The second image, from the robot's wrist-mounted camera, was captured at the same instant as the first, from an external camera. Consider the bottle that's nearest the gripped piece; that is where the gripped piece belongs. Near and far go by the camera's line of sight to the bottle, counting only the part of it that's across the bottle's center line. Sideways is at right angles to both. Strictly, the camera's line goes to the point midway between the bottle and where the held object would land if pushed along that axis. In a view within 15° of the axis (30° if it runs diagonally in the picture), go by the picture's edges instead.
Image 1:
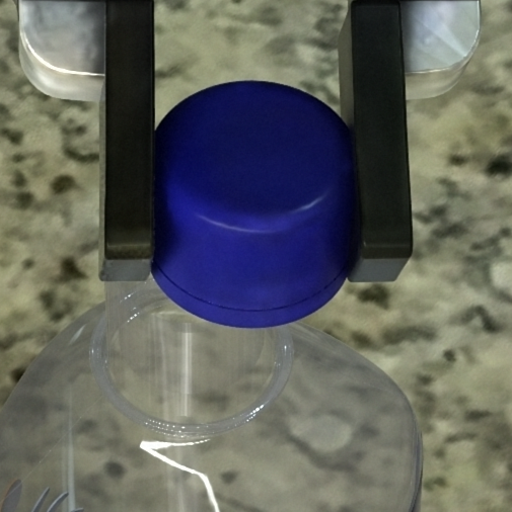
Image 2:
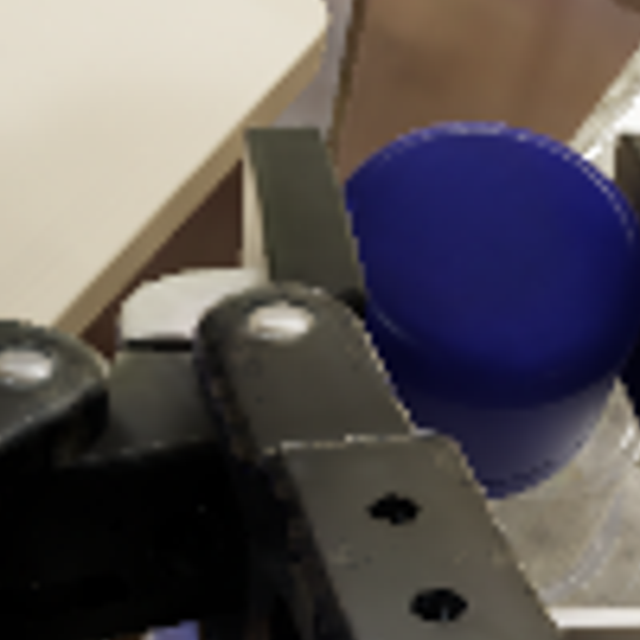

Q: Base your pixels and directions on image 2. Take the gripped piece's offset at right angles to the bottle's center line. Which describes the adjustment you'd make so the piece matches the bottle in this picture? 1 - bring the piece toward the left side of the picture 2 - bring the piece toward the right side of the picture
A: 2
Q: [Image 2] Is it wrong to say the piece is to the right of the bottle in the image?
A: Yes
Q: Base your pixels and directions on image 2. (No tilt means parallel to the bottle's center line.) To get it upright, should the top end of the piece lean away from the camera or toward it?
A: away
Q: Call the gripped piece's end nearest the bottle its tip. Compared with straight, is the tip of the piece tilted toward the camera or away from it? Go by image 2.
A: The tip is tilted 2.4° away from the camera.
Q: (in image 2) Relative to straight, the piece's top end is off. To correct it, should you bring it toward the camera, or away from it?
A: away
